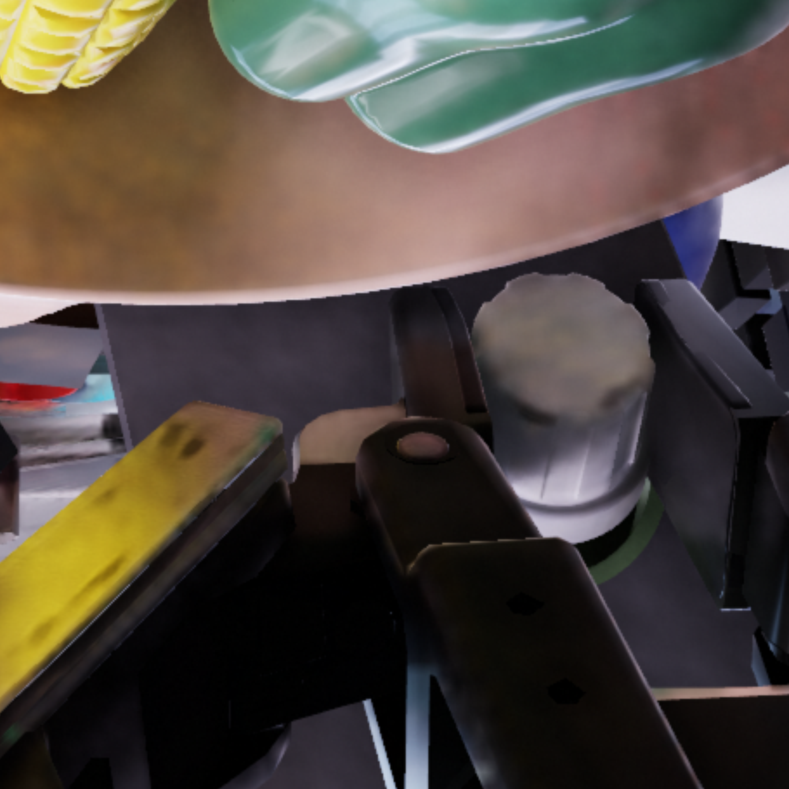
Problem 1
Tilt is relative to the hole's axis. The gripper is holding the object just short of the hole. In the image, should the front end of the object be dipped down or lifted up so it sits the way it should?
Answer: up

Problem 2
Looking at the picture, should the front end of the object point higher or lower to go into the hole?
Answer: higher

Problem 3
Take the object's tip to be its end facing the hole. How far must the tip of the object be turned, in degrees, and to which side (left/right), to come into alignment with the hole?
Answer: 3.5 degrees, right

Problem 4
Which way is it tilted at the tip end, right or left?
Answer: left

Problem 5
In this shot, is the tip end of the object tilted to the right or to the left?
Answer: It's tilted to the left.
